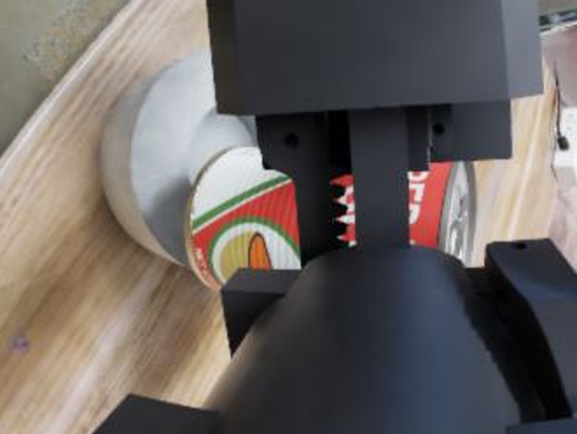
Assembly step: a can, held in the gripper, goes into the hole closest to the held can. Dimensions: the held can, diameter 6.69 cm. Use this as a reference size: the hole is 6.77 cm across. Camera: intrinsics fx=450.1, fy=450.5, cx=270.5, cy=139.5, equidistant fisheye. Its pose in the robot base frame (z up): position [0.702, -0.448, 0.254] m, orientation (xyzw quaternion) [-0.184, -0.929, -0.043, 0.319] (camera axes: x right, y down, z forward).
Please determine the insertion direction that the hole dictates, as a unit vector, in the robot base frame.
[0.00, 0.00, -1.00]
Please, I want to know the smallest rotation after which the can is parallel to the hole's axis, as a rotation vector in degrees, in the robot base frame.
[9, 16, 0]
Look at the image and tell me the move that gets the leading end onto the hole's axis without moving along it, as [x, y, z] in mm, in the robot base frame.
[-32.8, -14.7, 0.0]
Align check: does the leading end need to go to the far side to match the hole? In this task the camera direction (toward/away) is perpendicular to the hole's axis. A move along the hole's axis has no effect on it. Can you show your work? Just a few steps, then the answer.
Leading end at (235, 219), hole at (243, 161)
Gap along the axis ≈ 29.0 mm
Pushed straight in, it lands at (204, 213)
Its miss has a component of 34.7 px to the near side
Scale that way ≈ 1.62 px/mm
Offset = 34.7 / 1.62 = 21.4 mm
So: yes
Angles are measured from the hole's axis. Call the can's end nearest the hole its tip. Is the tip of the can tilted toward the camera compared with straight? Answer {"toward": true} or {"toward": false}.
{"toward": true}
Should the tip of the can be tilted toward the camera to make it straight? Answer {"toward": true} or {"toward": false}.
{"toward": false}
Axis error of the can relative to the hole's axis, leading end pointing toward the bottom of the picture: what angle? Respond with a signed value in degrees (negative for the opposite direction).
0
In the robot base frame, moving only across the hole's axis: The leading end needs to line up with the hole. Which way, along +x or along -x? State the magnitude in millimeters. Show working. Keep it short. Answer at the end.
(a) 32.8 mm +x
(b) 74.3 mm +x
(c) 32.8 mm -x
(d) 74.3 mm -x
Move toward the bottom of the picture ≈ -29.0 mm, along [0.49, 0.87, 0.00]
Move to the far side ≈ 21.4 mm, along [-0.87, 0.49, 0.00]
x: -29.0 × 0.49 + 21.4 × -0.87 = -32.8 mm
So: c
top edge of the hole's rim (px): (249, 99)
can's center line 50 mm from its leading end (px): (334, 232)
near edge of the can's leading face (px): (184, 219)
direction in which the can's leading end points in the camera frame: [-0.83, -0.01, 0.56]
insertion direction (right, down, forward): [-0.61, 0.04, 0.79]
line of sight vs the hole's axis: 34°
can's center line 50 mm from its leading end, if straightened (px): (309, 232)
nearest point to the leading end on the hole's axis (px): (277, 161)
